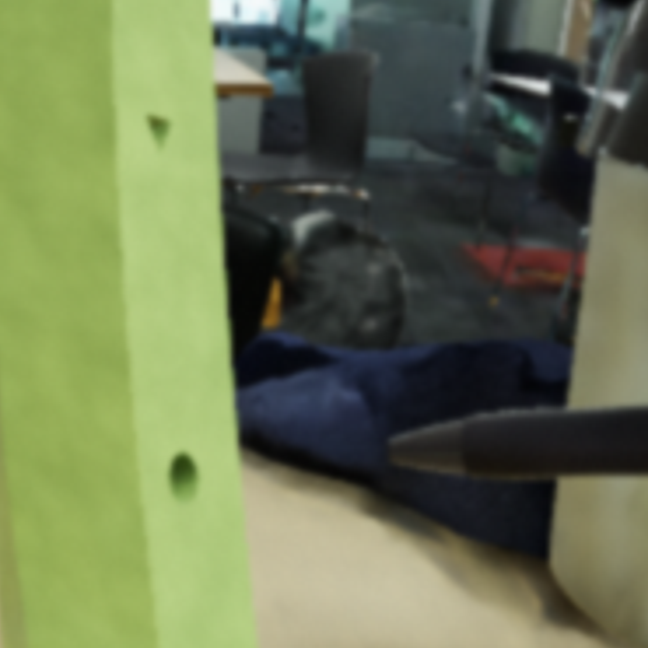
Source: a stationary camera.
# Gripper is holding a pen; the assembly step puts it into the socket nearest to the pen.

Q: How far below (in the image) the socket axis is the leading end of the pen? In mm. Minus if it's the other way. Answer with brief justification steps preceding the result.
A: Leading end at (390, 450), socket at (183, 478)
Gap along the axis ≈ 41.7 mm
Pushed straight in, it lands at (178, 465)
Its miss has a component of 14.2 px toward the top of the picture
Scale that way ≈ 5.47 px/mm
Offset = 14.2 / 5.47 = 2.6 mm
Answer: -2.6
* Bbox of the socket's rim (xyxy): [169, 452, 197, 505]
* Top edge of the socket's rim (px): (182, 452)
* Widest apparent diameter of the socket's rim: 53 px
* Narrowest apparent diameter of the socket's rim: 28 px
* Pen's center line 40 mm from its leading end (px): (629, 441)
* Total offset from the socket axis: 3.0 mm
